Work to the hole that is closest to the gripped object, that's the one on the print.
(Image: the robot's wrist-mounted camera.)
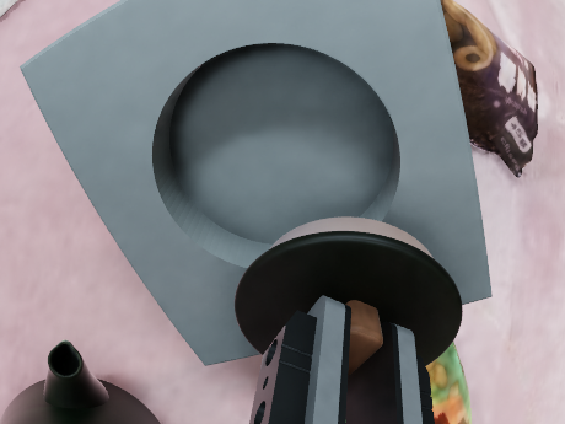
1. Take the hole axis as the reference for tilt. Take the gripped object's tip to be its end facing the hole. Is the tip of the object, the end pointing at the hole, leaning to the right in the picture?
Yes
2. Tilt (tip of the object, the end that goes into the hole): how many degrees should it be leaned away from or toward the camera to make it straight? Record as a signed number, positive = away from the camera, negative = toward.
7°
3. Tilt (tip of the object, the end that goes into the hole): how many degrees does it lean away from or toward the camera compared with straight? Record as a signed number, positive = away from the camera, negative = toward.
-7°
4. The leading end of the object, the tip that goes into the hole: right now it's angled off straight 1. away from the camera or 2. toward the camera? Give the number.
2
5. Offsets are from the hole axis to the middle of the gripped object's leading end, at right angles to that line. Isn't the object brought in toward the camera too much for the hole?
No
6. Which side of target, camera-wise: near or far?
Far.
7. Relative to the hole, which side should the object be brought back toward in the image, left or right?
Left
